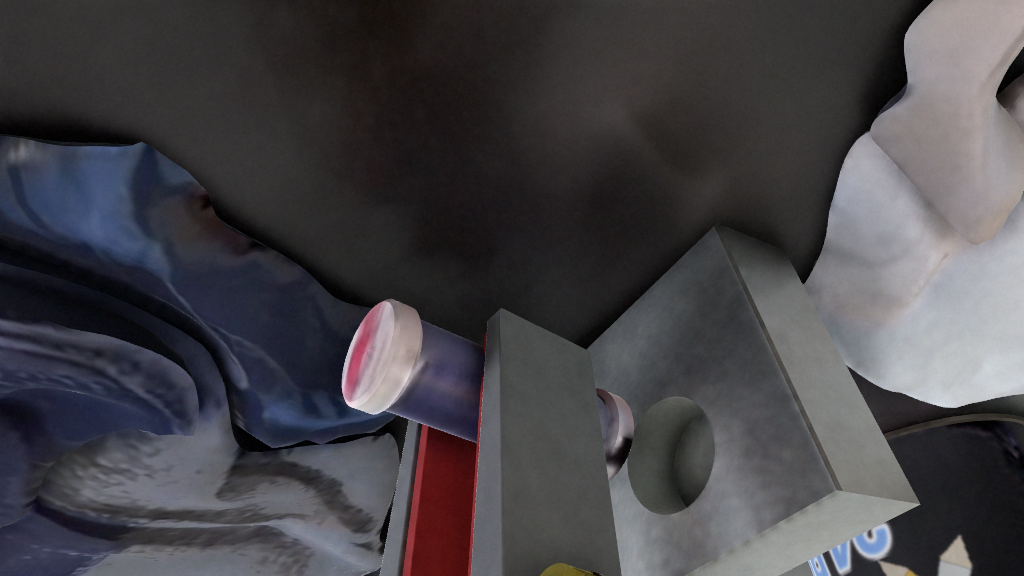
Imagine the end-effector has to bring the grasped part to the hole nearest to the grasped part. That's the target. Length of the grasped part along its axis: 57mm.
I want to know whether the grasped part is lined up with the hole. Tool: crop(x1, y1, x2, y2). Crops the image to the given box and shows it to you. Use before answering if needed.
crop(190, 16, 750, 576)
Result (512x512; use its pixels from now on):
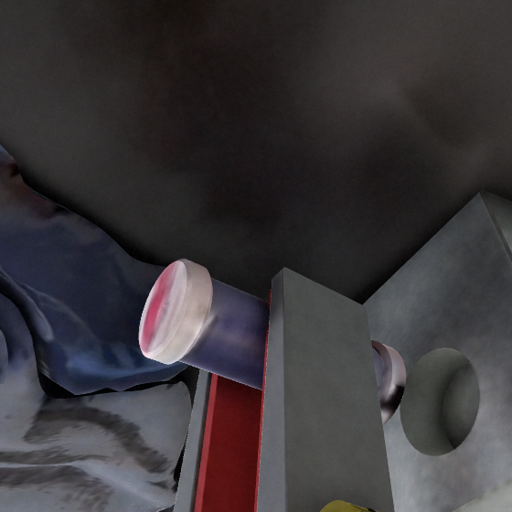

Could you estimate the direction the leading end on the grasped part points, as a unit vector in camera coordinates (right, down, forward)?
[0.81, 0.32, 0.49]

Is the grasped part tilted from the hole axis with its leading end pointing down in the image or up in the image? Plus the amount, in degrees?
down, 5°

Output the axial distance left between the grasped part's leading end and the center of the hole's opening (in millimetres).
12.6 mm

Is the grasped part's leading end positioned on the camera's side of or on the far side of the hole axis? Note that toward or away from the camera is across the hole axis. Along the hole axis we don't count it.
far side

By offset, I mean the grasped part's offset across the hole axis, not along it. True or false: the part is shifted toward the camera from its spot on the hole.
False

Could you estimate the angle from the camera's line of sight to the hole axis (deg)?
47°

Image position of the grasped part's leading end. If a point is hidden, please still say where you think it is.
(375, 389)

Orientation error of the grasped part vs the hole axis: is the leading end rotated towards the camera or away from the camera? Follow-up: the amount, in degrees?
away, 2°

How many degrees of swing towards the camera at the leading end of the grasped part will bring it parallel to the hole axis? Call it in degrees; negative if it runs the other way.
2

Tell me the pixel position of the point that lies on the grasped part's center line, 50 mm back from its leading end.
(193, 335)

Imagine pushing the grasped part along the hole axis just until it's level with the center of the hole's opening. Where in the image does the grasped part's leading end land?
(414, 395)
